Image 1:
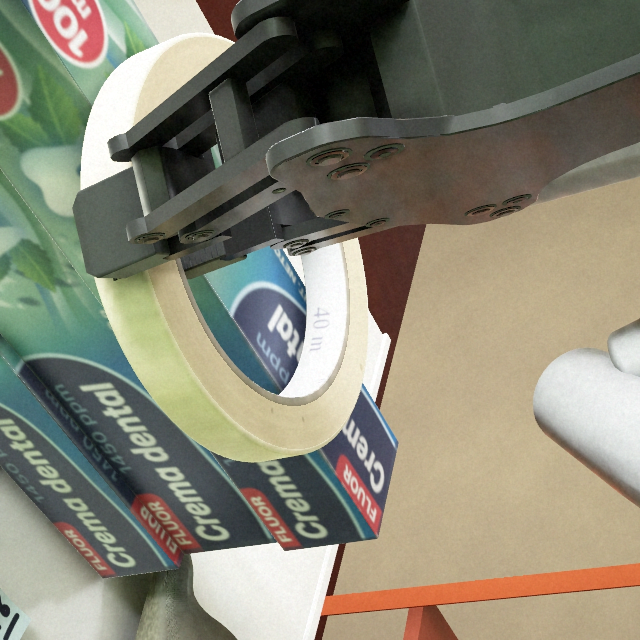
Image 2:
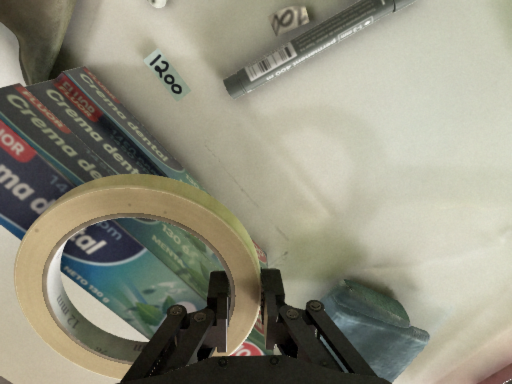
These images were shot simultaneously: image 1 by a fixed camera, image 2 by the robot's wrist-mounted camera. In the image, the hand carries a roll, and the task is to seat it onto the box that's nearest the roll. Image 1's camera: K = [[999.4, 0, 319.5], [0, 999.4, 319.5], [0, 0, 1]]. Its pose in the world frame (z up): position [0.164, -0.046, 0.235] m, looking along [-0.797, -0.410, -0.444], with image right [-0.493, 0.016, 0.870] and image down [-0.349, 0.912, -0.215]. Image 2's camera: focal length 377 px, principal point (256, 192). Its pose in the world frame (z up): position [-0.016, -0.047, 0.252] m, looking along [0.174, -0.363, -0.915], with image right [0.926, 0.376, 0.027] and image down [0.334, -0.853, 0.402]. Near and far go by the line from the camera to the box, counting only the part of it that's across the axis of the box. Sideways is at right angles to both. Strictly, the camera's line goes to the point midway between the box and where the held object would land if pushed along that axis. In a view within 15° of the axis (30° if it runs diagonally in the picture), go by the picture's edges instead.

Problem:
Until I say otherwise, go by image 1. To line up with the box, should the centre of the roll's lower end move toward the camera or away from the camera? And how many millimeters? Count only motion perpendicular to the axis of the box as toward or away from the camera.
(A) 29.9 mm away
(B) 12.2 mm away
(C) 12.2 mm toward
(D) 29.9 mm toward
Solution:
B

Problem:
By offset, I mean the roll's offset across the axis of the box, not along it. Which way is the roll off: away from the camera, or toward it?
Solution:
toward

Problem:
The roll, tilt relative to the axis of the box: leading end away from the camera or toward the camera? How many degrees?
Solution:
Away, 1 deg

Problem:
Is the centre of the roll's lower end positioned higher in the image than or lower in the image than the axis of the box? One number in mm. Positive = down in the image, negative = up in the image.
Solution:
-3.7
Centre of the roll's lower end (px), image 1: (225, 254)
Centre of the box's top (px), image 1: (248, 262)
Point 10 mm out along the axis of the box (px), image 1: (280, 253)
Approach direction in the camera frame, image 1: [-0.87, 0.22, 0.44]
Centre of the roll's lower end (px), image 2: (147, 278)
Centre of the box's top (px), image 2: (120, 274)
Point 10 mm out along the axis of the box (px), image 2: (113, 288)
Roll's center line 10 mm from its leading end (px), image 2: (142, 292)
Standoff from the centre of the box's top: 1.3 mm
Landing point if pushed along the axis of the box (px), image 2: (148, 277)
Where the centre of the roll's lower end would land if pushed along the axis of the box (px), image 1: (221, 255)
